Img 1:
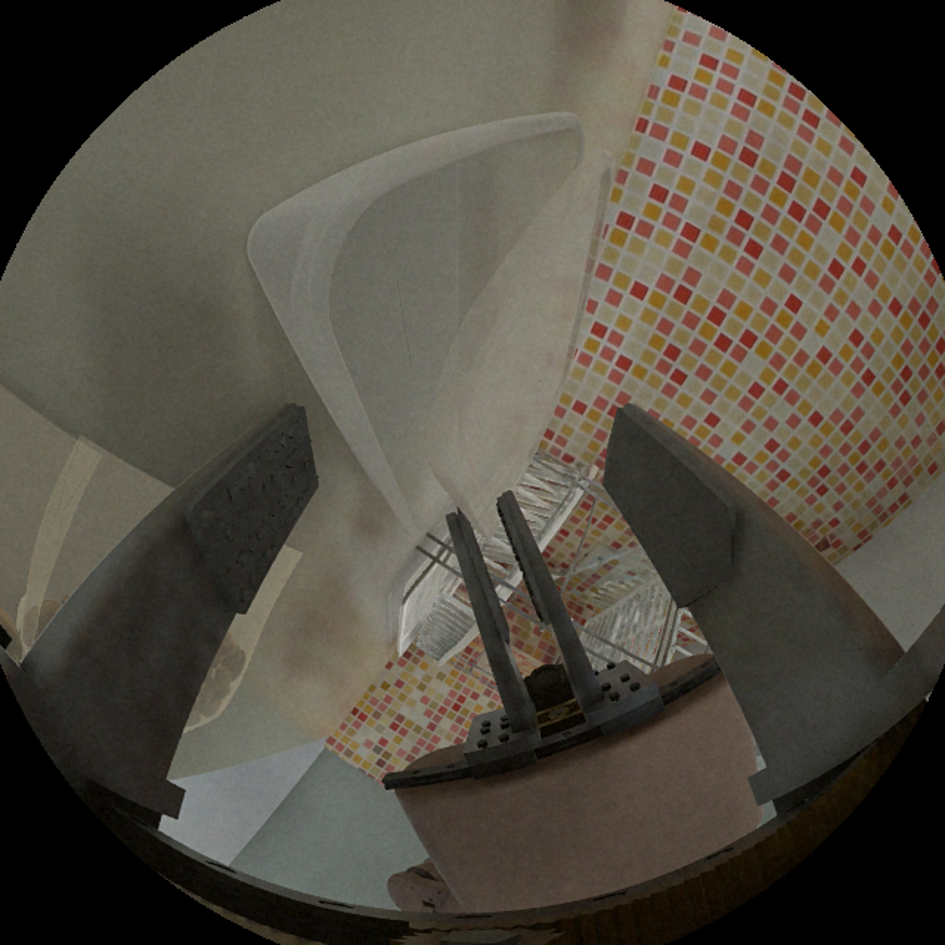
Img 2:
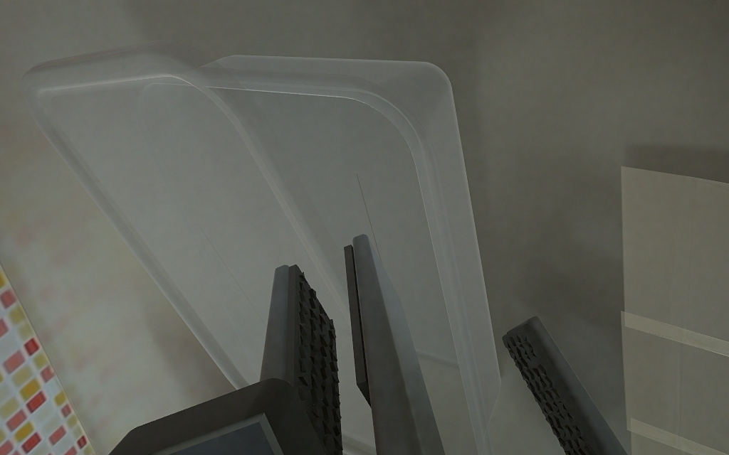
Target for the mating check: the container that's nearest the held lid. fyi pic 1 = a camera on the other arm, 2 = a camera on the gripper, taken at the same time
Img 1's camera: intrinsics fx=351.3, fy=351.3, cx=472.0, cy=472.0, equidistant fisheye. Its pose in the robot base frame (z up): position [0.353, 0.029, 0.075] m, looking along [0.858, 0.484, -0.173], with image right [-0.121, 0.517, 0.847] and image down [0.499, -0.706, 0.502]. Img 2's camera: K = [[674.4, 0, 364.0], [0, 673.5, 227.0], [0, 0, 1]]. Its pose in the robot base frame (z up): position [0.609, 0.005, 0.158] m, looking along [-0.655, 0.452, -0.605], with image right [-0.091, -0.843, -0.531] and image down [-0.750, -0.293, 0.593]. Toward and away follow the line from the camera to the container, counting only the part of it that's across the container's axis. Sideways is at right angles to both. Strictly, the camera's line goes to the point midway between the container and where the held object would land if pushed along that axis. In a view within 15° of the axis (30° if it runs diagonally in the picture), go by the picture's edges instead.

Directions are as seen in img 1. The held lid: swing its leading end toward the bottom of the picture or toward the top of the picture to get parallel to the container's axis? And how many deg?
Up, 6°

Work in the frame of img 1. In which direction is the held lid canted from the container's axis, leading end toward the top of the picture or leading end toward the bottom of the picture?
Down

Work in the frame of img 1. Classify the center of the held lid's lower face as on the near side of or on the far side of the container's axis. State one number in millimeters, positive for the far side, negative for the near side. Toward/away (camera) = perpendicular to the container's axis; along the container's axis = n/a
20.0

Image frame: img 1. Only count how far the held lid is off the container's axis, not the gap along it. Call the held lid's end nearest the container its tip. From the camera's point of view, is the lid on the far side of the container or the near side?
The far side

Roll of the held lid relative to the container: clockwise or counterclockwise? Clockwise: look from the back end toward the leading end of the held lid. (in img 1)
Counterclockwise

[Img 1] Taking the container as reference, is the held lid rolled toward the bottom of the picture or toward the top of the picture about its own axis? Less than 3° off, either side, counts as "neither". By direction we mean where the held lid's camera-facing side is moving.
Down

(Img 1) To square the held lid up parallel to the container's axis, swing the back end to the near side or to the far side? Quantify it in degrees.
Far side, 1°

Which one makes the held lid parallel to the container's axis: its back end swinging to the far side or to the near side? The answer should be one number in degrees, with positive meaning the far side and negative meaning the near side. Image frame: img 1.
1
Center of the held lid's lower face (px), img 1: (534, 387)
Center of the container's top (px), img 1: (487, 367)
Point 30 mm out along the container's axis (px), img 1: (561, 406)
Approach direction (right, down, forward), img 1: [-0.85, -0.50, 0.17]
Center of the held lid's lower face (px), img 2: (244, 286)
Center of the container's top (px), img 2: (315, 297)
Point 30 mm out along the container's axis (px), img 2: (261, 358)
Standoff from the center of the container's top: 16.0 mm
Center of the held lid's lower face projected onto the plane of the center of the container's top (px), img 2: (274, 256)
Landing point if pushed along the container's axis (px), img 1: (501, 370)

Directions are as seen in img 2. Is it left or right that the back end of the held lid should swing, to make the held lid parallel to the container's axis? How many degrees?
0°
